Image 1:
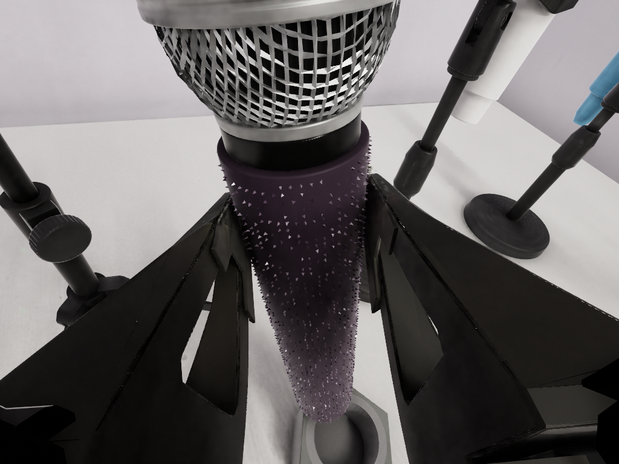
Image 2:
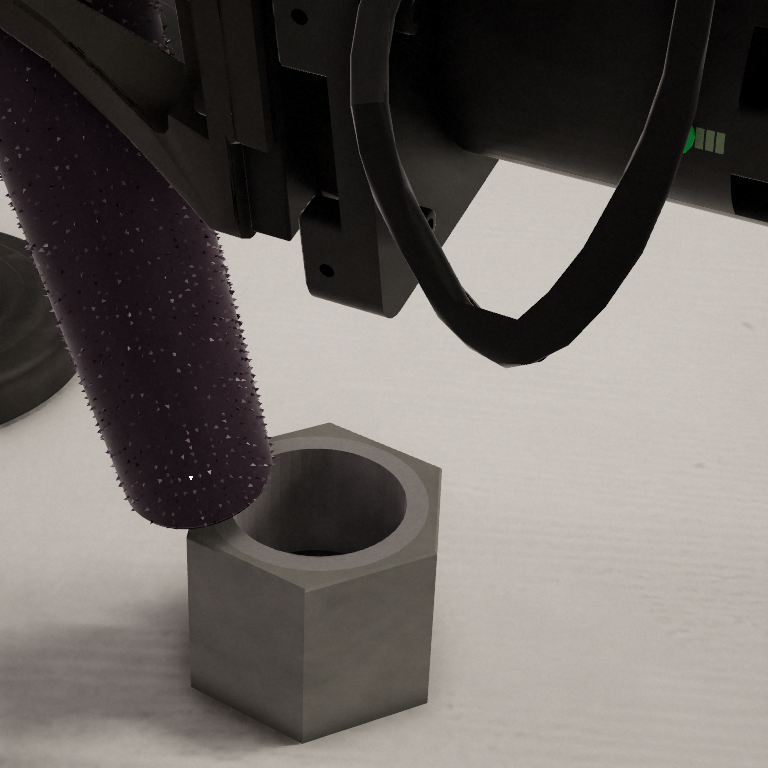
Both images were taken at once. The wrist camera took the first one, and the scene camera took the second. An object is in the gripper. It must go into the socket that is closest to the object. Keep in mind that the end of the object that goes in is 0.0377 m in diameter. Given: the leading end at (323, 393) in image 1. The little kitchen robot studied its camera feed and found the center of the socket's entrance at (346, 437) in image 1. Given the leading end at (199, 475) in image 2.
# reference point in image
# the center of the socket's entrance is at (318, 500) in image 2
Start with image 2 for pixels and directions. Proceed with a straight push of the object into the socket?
No. Tilt the object's tail end 11° to the right and 9° away from the viewer, pivoting on its leading end. Shift the object 27.6 mm to the right. Then push it straight in.
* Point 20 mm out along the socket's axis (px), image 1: (355, 431)
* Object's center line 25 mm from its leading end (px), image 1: (322, 377)
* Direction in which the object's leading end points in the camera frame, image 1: [0.08, 0.72, 0.69]
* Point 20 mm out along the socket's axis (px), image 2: (319, 430)
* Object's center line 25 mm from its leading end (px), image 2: (174, 398)
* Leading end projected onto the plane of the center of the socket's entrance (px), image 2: (200, 502)
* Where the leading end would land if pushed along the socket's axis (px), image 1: (321, 396)
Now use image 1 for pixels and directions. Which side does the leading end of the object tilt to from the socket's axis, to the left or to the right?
Right
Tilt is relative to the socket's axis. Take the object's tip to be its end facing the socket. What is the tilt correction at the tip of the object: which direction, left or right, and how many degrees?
Left, 14°
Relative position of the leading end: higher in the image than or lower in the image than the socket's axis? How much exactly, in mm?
22.8 mm higher
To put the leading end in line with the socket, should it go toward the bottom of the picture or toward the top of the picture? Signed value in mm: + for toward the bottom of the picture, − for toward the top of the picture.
22.8
